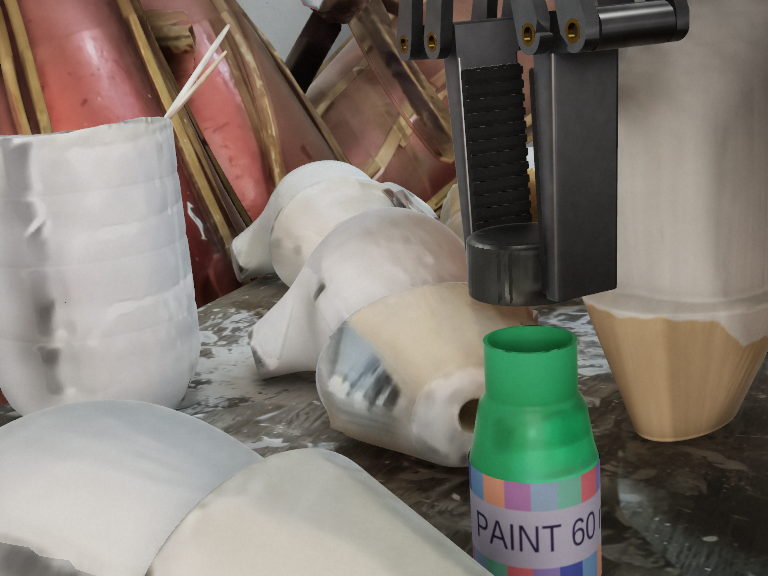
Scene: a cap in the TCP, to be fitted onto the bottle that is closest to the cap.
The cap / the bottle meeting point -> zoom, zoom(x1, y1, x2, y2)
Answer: zoom(440, 180, 650, 390)
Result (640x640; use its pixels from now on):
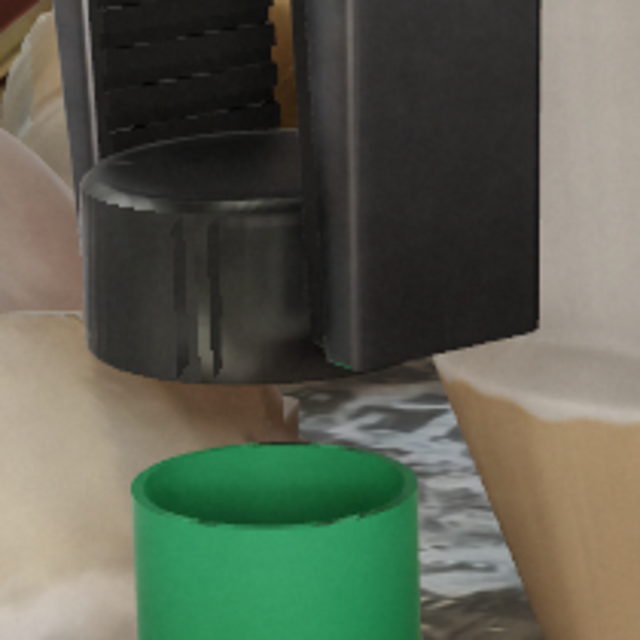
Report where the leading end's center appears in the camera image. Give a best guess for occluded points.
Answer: (265, 335)
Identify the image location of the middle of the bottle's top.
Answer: (273, 483)
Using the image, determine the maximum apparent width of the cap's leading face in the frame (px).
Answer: 363
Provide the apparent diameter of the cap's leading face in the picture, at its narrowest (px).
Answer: 95
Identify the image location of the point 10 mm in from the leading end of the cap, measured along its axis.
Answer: (261, 237)
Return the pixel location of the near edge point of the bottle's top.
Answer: (274, 530)
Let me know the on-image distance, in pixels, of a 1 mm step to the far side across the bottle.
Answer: 3.1
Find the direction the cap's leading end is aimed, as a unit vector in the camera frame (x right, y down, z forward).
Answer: [0.08, 0.96, 0.25]
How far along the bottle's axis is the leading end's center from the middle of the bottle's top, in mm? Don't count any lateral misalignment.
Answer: 13.7 mm
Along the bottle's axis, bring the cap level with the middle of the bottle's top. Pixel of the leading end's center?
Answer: (269, 467)
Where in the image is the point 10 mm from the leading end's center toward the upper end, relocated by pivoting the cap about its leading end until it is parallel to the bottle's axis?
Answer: (262, 237)
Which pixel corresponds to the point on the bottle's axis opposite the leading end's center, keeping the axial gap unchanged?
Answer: (268, 350)
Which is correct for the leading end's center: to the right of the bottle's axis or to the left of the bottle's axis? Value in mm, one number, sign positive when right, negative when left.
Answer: -0.3
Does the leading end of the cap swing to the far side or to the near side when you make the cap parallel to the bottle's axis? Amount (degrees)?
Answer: 0 degrees
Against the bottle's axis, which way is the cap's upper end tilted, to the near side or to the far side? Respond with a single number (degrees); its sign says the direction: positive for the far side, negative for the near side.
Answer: 0
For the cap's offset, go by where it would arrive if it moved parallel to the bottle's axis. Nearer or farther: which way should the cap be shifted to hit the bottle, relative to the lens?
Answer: Nearer
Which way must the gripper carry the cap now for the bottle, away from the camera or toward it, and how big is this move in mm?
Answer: Toward the camera, 5.4 mm.
